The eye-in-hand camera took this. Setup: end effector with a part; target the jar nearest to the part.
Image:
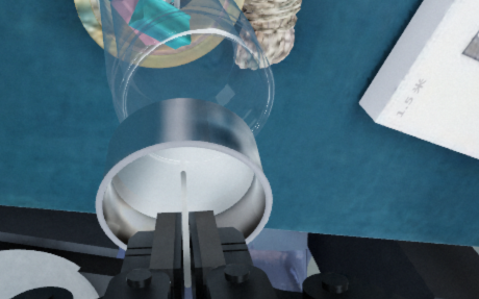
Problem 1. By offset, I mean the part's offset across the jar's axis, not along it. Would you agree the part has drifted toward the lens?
Yes

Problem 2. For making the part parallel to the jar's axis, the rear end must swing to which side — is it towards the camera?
Yes

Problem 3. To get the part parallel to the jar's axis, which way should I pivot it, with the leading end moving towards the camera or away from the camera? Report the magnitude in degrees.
4.8 degrees away

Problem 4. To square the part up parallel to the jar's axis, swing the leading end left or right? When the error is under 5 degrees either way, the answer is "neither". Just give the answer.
Left

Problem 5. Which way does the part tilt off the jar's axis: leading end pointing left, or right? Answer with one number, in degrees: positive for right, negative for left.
9.2

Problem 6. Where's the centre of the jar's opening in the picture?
(197, 102)

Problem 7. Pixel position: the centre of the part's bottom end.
(182, 158)

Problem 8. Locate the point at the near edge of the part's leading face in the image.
(161, 100)

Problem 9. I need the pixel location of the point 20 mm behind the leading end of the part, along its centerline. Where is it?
(184, 204)

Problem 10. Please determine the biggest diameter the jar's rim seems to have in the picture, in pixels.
143

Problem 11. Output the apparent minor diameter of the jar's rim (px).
122

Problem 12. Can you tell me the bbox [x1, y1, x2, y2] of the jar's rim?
[126, 35, 266, 160]

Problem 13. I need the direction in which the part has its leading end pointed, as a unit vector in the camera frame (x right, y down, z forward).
[-0.06, -0.60, 0.79]

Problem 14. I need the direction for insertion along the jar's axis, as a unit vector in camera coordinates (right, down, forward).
[-0.19, -0.50, 0.85]

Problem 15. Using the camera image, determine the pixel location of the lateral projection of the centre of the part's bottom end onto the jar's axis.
(219, 159)

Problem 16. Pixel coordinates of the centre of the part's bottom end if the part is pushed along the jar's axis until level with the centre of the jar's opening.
(166, 99)

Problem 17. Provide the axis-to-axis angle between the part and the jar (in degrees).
10.3
